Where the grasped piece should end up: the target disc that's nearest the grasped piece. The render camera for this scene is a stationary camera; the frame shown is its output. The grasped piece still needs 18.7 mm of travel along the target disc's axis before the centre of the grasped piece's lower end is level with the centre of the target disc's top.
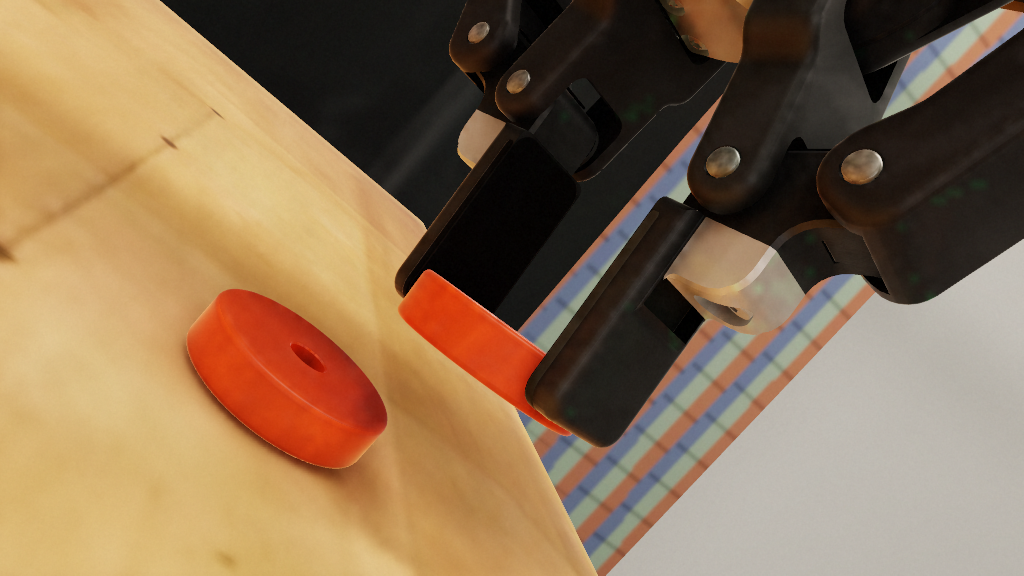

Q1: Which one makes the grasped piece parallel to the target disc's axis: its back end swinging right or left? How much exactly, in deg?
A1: 5° right
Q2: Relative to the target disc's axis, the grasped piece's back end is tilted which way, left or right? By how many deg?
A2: 5° left
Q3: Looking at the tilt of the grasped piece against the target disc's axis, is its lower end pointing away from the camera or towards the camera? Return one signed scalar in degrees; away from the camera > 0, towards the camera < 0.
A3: -7
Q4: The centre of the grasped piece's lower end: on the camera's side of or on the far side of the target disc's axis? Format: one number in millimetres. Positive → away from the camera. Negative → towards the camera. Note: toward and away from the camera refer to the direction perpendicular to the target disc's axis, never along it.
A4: -2.2
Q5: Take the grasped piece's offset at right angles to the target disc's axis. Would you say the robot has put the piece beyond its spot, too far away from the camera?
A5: No
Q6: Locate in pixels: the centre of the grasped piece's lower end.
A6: [482, 373]
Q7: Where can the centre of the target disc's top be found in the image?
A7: [308, 356]
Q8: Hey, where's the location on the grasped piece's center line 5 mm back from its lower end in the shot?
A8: [499, 349]
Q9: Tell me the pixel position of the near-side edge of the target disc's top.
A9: [275, 378]
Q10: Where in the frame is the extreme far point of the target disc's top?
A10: [334, 340]
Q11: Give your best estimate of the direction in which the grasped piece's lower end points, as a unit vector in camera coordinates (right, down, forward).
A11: [-0.59, 0.81, -0.03]
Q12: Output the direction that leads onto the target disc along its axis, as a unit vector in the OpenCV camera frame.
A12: [-0.67, 0.74, 0.08]
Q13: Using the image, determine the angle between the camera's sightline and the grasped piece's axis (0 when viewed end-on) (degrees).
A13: 86
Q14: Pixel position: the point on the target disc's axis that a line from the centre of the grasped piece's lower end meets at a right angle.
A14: [378, 278]
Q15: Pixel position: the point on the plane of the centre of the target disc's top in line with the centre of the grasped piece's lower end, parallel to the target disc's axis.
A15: [411, 451]
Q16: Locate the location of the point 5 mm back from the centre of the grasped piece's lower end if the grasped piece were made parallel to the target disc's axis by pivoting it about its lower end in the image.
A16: [501, 352]
